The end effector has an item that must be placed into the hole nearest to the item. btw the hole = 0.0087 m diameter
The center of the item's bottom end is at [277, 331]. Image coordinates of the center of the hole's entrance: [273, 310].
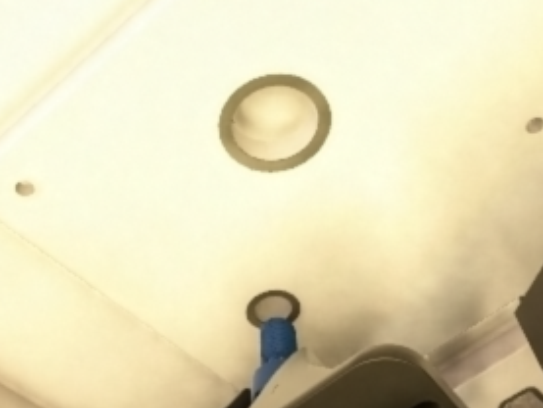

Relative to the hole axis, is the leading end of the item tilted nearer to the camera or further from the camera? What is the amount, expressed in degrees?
Further, 13°

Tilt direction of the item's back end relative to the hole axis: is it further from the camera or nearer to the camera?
Nearer

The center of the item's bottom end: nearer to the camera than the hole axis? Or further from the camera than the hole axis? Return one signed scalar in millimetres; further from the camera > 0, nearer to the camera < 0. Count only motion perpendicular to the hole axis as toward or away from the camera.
4.1

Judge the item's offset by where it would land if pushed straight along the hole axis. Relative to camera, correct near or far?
Near

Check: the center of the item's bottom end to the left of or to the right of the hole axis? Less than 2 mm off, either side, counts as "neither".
neither
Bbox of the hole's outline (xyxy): [254, 296, 292, 324]
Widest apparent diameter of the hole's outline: 38 px
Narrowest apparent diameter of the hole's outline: 28 px
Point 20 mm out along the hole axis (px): [285, 374]
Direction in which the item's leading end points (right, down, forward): [0.01, -0.45, 0.89]
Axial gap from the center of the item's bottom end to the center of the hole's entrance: 2.8 mm
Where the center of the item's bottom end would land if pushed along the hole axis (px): [276, 323]
